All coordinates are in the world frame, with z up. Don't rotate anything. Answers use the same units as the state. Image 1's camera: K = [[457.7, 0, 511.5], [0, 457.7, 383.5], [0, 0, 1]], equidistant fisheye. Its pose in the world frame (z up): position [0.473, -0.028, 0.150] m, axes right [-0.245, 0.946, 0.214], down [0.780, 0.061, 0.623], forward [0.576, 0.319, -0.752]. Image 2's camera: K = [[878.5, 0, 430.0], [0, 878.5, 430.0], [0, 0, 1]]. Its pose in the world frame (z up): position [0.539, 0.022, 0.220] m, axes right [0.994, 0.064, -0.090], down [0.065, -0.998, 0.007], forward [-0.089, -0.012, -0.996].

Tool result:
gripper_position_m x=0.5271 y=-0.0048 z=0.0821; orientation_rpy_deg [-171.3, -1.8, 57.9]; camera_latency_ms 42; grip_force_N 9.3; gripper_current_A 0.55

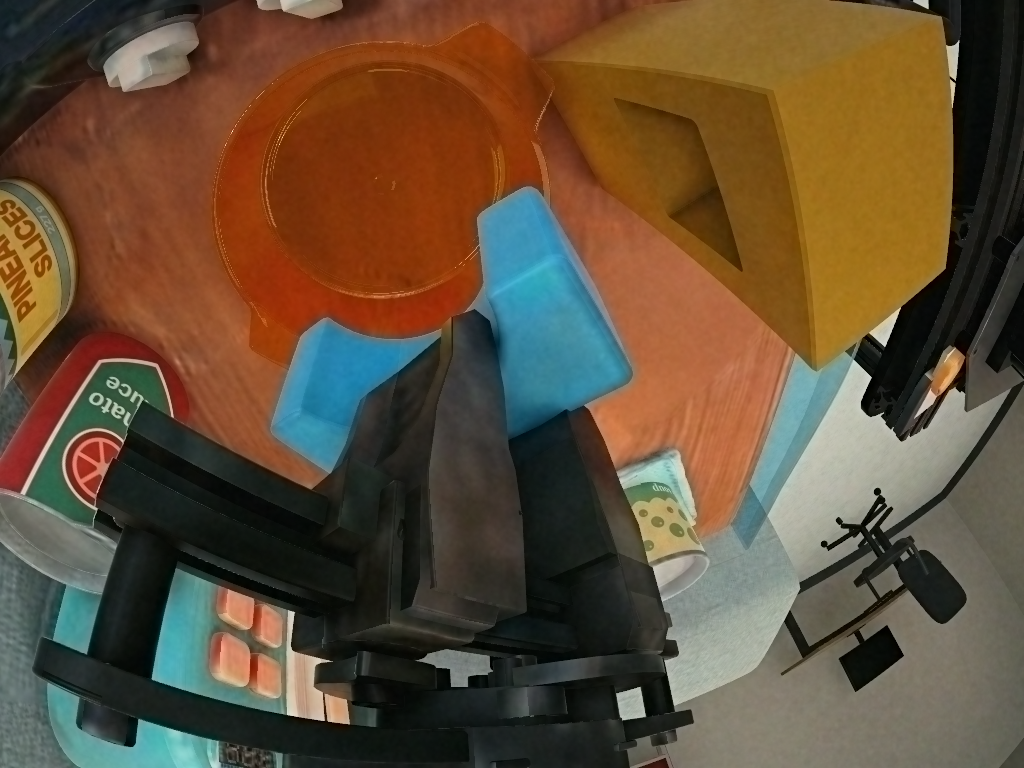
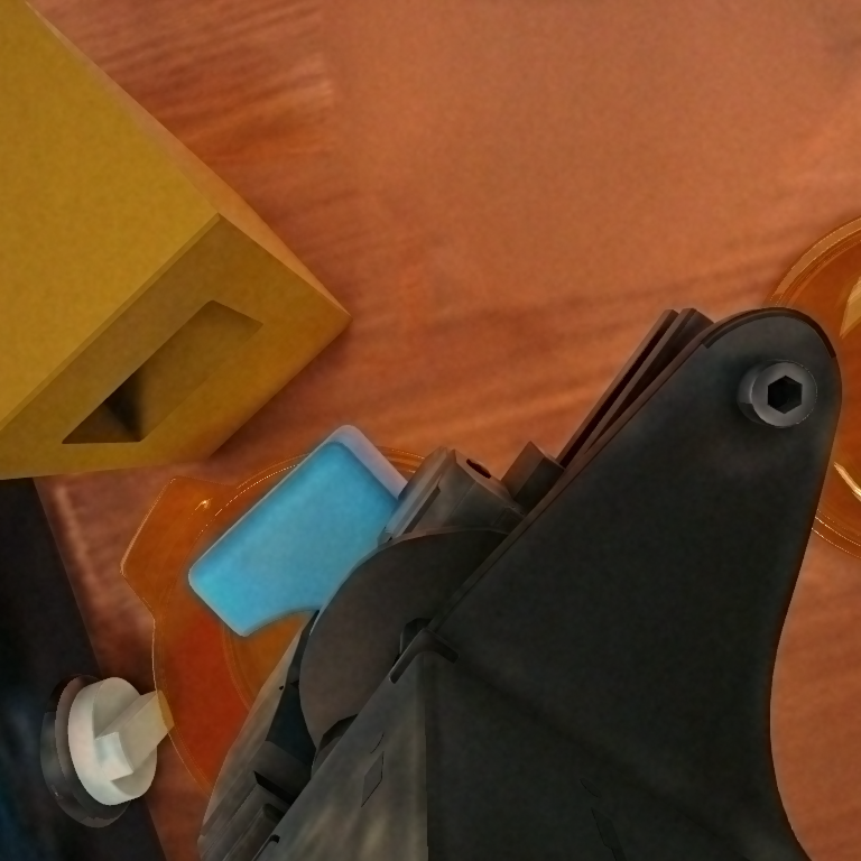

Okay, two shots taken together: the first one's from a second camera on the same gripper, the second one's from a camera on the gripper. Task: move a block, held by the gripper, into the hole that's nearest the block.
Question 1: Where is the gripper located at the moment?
x=0.5271 y=-0.0048 z=0.0821
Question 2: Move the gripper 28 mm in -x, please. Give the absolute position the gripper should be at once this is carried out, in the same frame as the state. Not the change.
x=0.4991 y=-0.0048 z=0.0821
